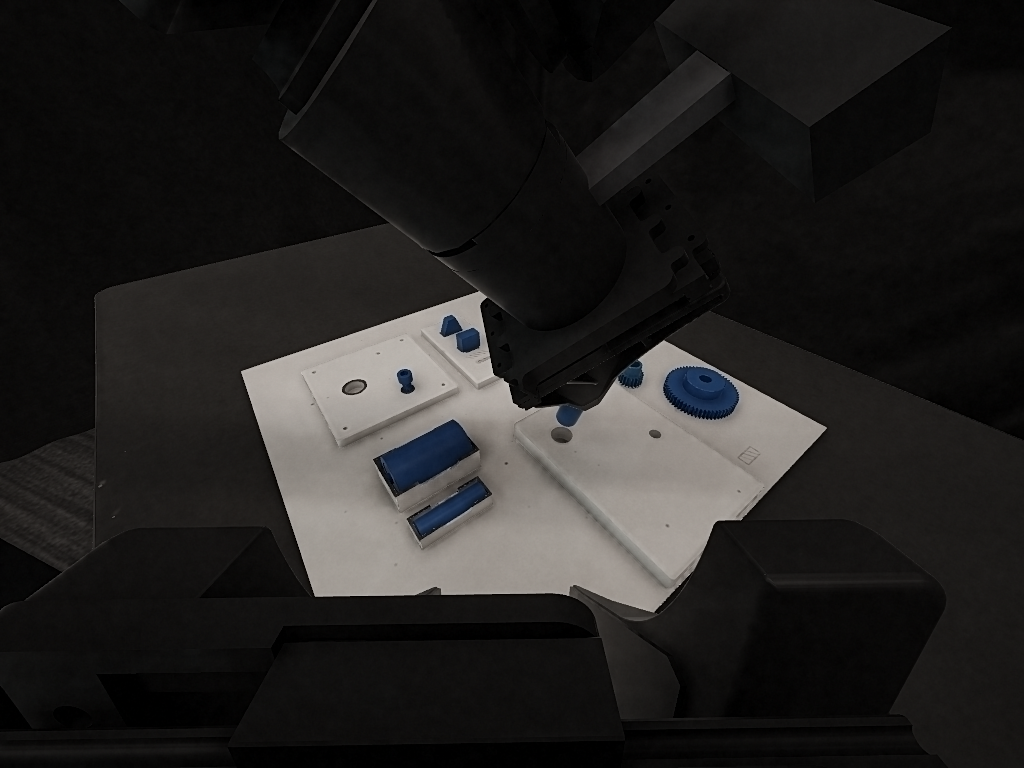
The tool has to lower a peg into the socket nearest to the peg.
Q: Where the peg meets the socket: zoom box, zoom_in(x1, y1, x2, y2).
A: zoom_in(510, 380, 610, 480)
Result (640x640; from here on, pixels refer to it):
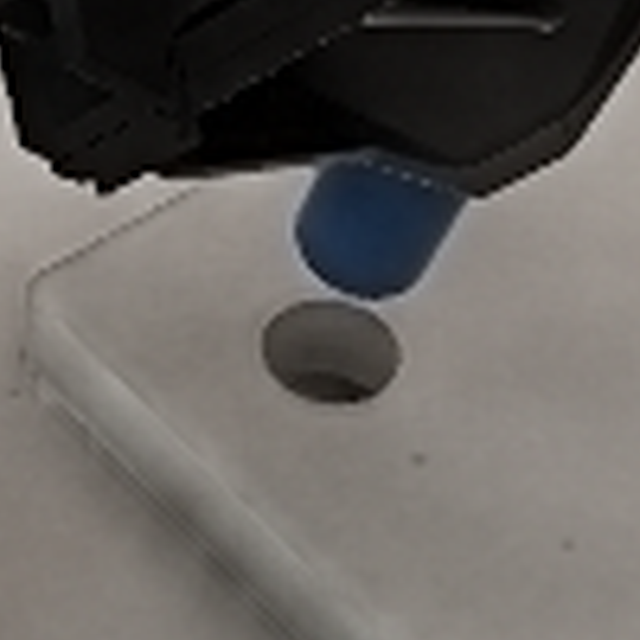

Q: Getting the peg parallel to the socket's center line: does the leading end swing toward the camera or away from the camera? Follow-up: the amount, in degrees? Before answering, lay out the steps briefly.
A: Leading end at [361, 240]
10 mm back along its center line: [386, 194]
If it were straight, that would be at [369, 177]
The difference has a component of 12.1 px toward the camera
At about 6.27 px/mm, that's 12.1 / 6.27 = 1.9 mm
Its top leans asin(1.9 / 10) = 11° that way, so its leading end points away from the camera
Answer: Toward, 11°

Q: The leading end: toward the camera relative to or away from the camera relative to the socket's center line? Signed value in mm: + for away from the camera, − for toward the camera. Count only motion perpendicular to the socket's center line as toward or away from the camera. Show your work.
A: Leading end at [361, 240], socket at [330, 349]
Gap along the axis ≈ 24.4 mm
Pushed straight in, it lands at [342, 381]
Its miss has a component of 29.4 px toward the camera
Scale that way ≈ 6.19 px/mm
Offset = 29.4 / 6.19 = 4.7 mm
Answer: -4.7

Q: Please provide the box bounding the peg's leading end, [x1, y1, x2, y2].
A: [293, 180, 429, 302]

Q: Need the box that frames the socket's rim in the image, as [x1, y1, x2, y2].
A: [262, 299, 399, 402]

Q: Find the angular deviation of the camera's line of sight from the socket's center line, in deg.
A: 42°

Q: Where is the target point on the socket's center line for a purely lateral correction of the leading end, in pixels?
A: [348, 209]
